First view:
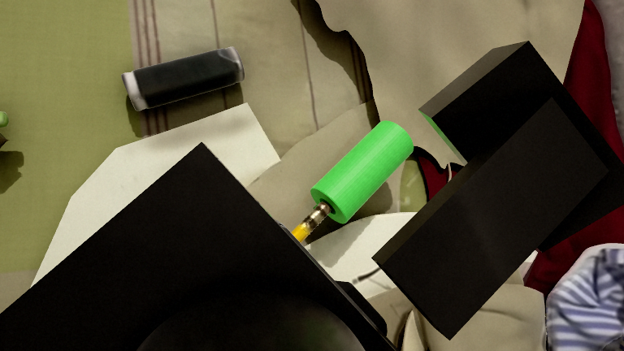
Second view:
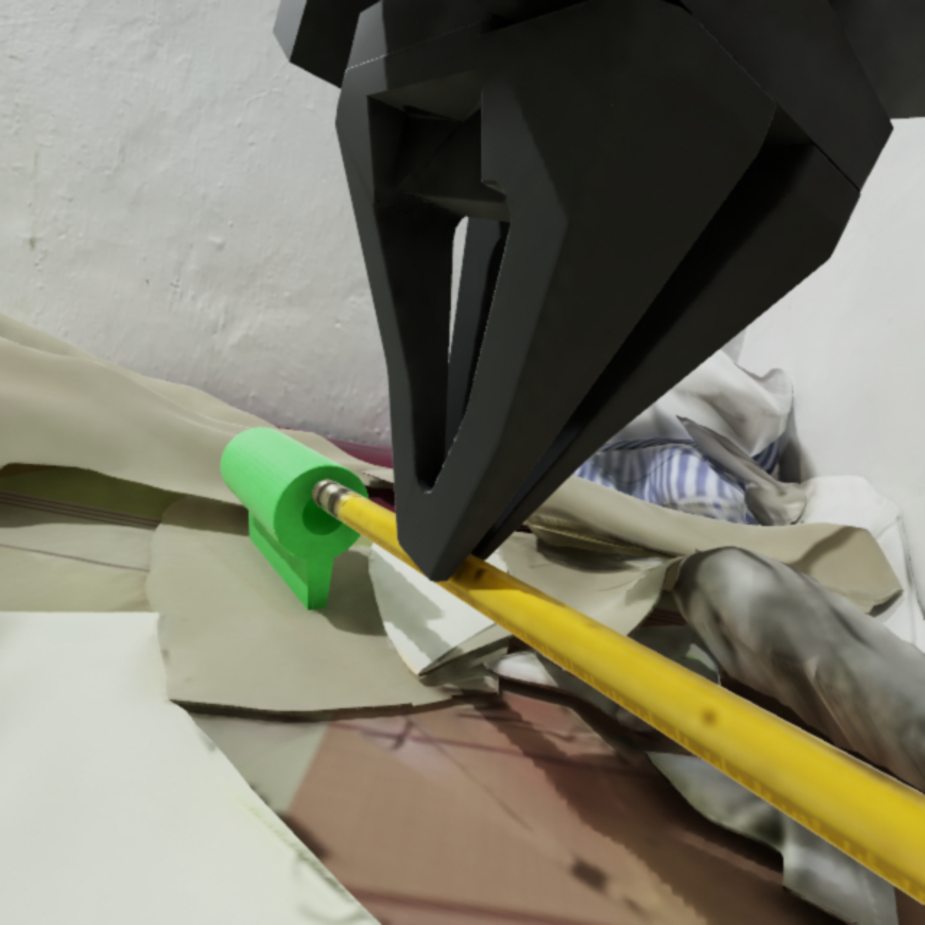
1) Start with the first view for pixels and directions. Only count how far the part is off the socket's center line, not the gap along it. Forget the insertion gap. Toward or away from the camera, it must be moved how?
Away from the camera
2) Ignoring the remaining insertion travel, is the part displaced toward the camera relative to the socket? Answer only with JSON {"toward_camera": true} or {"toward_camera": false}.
{"toward_camera": true}
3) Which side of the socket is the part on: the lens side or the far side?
the lens side
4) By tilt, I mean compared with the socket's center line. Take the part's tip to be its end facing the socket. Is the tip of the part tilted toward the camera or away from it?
away
